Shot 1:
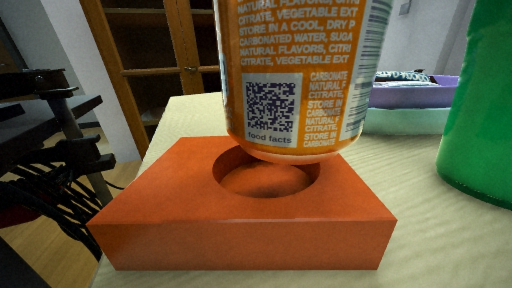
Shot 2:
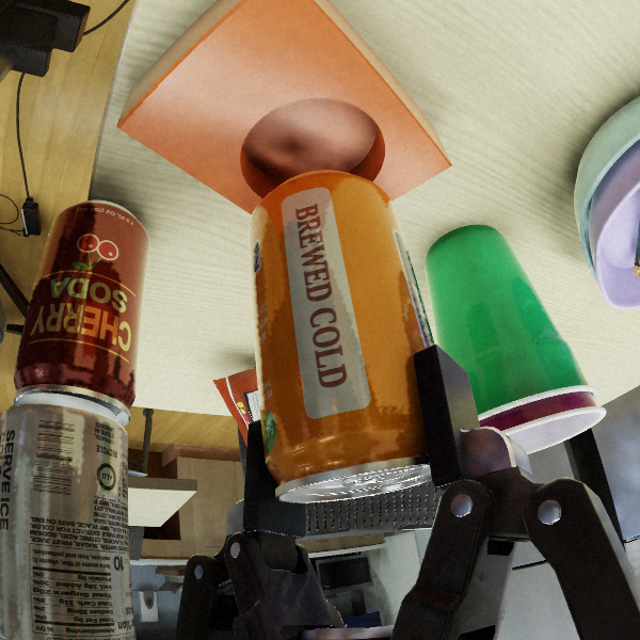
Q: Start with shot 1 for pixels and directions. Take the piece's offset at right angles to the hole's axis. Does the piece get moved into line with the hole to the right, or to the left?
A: left
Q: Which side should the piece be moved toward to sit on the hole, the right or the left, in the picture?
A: left
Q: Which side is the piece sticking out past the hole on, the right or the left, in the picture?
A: right
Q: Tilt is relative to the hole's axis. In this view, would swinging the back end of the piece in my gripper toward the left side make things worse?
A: No
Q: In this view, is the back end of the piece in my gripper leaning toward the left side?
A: No
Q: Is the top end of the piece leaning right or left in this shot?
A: Right.
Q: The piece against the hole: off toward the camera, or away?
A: toward the camera
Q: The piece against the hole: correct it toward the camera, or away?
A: away
